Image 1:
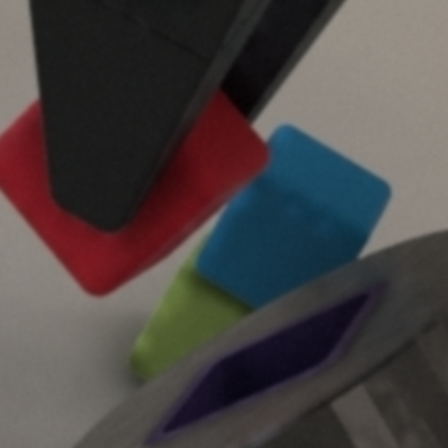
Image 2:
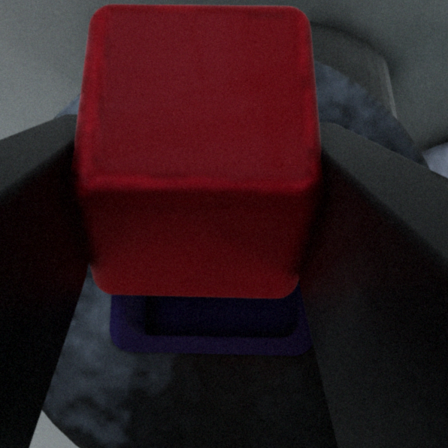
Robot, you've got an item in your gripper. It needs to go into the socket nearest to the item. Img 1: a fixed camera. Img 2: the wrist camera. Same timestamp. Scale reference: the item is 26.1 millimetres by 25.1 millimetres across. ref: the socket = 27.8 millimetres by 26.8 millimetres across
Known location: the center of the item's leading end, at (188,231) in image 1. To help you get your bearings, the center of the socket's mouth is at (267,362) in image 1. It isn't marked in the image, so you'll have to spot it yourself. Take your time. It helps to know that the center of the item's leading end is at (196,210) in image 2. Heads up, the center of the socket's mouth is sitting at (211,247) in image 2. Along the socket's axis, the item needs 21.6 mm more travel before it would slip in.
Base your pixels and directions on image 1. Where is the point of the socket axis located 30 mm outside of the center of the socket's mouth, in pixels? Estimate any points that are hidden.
(158,179)
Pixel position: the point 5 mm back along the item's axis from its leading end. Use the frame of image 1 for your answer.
(165,203)
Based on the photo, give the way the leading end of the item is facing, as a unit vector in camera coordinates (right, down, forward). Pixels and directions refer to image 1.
[0.64, 0.76, -0.10]
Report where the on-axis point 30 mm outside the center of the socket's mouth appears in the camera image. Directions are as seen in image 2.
(185,195)
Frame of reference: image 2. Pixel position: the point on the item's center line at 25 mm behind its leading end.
(197,95)
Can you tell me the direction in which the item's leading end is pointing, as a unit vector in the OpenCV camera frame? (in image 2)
[0.02, 0.54, 0.84]
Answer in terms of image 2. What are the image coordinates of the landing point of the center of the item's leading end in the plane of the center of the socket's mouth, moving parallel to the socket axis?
(213,245)
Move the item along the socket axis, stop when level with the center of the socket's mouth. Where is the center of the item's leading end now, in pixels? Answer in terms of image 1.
(266,362)
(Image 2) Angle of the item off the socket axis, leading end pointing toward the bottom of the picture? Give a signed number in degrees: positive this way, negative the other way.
+14.0
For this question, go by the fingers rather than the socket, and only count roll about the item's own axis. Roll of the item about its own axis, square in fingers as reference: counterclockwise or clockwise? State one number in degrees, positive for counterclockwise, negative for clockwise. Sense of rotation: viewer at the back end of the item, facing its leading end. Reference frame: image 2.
+1.2
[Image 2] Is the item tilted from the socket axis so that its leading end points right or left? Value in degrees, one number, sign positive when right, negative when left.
-7.7
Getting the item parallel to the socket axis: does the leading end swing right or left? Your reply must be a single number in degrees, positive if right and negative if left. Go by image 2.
+7.7
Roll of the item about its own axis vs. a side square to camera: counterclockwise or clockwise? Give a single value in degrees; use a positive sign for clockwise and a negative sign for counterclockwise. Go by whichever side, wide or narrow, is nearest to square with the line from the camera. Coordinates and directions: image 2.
+0.2
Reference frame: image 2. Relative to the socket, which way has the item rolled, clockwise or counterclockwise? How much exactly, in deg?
counterclockwise, 1.3°
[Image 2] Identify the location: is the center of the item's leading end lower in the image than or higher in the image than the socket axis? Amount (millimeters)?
higher, 0.3 mm
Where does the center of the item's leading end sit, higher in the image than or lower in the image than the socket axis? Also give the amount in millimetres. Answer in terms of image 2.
higher, 0.3 mm
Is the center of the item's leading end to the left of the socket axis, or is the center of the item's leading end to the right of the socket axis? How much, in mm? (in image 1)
left, 0.1 mm
